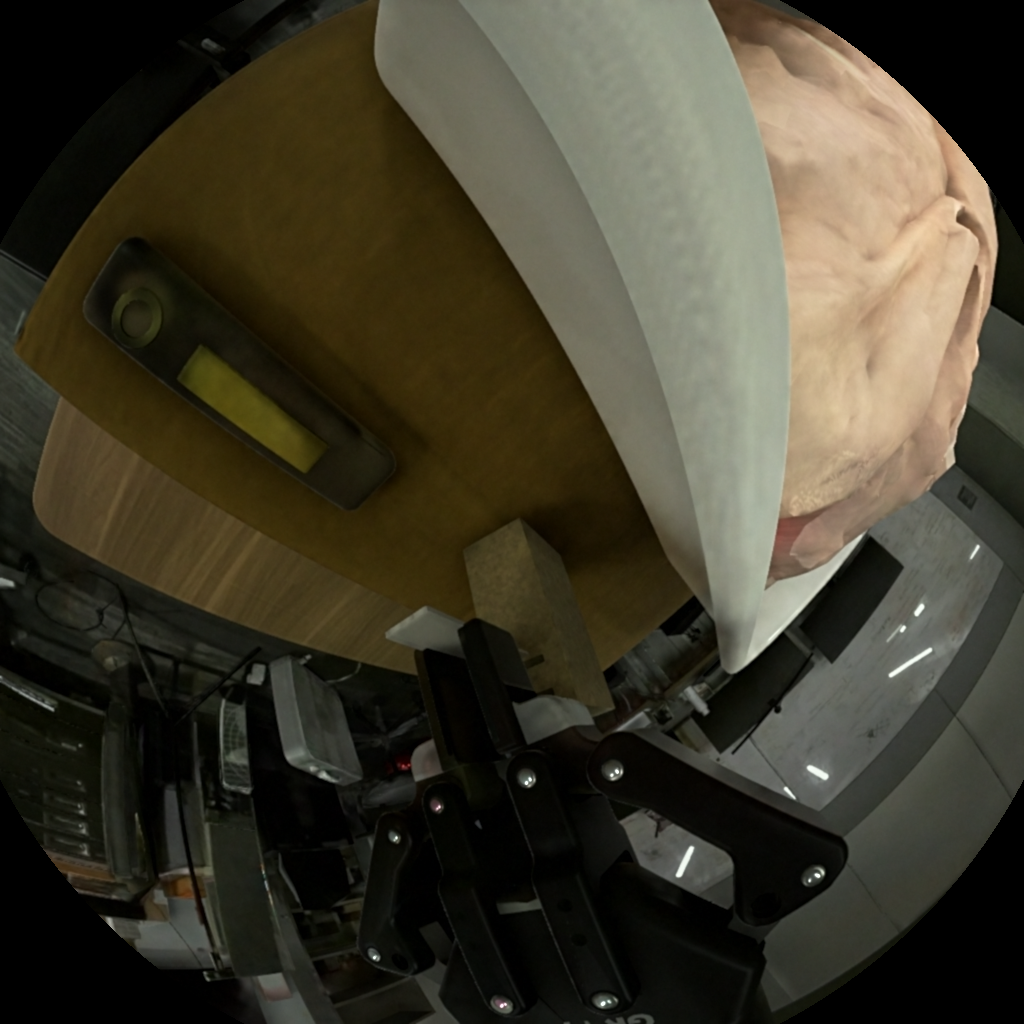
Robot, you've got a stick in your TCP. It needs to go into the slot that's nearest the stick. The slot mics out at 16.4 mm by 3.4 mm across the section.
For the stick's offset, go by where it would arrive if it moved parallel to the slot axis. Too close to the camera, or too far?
Too far.
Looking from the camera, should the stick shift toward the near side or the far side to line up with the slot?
Near side
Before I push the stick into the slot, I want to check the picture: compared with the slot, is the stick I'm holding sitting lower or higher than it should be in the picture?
higher
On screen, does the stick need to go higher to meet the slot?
No
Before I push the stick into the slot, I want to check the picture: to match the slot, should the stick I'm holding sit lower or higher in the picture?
lower
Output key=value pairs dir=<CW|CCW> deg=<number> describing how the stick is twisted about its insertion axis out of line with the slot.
dir=CCW deg=7
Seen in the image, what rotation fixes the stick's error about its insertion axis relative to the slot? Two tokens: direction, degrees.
clockwise 7
